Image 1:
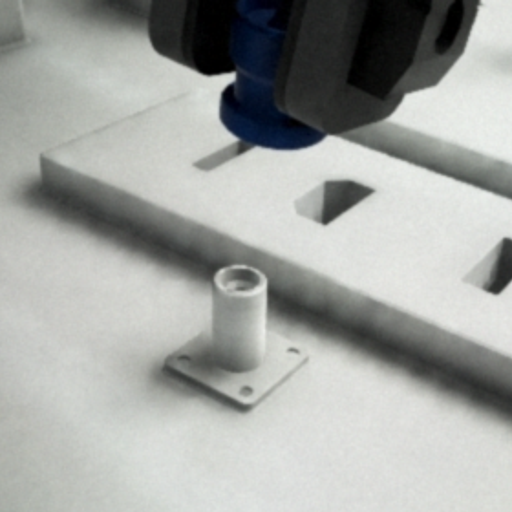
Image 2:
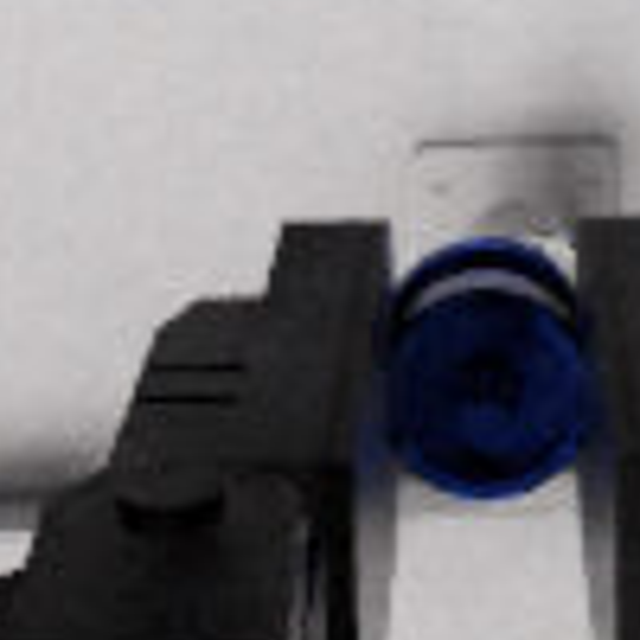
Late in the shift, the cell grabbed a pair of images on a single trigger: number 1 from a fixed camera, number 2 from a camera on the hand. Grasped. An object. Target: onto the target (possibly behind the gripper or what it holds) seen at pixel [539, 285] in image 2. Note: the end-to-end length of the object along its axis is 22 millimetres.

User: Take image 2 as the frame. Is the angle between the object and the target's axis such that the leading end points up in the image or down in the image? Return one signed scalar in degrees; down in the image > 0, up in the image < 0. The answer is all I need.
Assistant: 1
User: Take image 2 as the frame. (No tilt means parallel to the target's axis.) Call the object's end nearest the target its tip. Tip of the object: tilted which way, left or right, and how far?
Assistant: 6° to the right
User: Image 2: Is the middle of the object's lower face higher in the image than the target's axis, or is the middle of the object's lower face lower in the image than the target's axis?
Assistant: higher
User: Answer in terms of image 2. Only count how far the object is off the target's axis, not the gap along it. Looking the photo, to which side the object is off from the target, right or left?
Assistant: Left
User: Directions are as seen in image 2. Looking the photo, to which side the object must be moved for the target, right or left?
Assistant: Right
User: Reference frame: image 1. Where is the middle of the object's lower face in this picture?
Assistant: (274, 123)
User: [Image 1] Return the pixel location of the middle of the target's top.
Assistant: (239, 279)
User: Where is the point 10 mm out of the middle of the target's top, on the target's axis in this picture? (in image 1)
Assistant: (240, 222)
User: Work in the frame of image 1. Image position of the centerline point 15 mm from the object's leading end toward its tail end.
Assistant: (288, 10)
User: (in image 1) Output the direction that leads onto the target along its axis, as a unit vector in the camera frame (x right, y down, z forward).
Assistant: [-0.11, 0.80, 0.59]
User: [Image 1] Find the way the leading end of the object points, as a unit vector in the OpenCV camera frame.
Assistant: [-0.19, 0.76, 0.63]
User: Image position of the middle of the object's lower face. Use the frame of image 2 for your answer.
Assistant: (485, 341)
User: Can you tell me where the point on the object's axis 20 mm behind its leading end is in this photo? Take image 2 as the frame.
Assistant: (486, 419)
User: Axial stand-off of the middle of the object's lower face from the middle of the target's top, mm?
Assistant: 28.5 mm
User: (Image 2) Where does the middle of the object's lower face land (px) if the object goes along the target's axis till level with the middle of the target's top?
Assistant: (448, 256)
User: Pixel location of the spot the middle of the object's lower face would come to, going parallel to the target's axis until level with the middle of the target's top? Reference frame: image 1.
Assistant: (267, 303)
